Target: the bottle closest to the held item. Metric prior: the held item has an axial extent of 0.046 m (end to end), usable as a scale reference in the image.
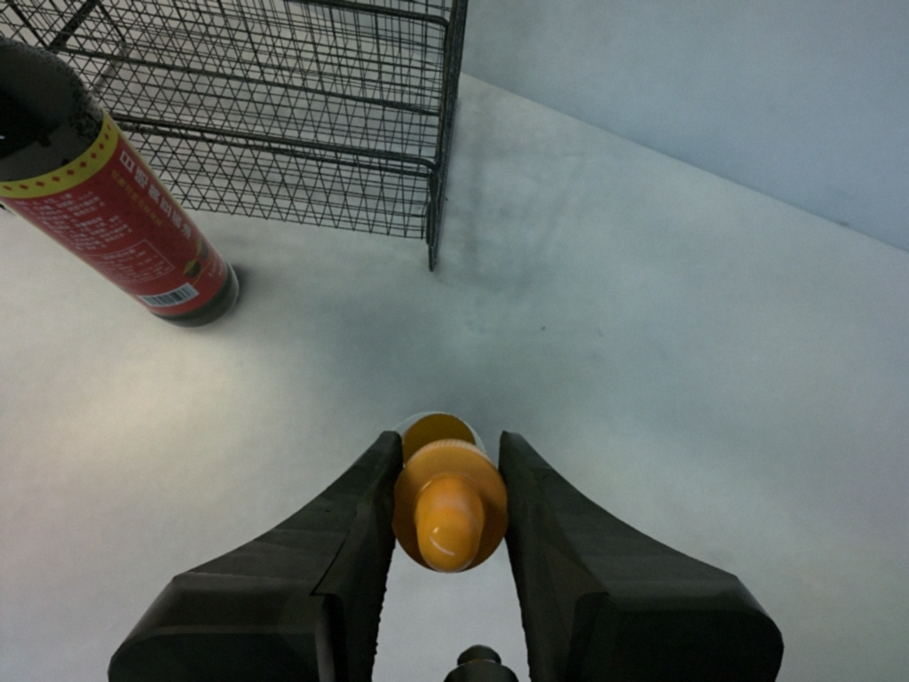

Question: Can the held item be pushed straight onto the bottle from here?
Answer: No. Tilt the held item's top 5 degrees to the right and 13 degrees toward the top of the picture, pivoting on its bottom. Shift the held item 2.6 mm to the left and 13.7 mm toward the top of the picture. Then push it straight on.

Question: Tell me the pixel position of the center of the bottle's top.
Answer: [439, 450]

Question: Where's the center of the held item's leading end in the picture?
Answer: [450, 492]

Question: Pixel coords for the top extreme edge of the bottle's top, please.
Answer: [440, 412]

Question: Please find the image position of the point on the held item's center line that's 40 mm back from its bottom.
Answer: [449, 536]

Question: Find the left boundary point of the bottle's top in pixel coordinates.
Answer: [401, 449]

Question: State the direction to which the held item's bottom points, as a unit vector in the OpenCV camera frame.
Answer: [0.00, 0.17, 0.99]

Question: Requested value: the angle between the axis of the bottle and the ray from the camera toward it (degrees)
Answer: 8 degrees

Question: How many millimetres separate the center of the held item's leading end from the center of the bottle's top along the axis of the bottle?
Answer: Hard to tell when looking along the axis: about 9 to 24 mm. A look from the side would settle it.

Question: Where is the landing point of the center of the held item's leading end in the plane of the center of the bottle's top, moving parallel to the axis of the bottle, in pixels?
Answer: [447, 493]
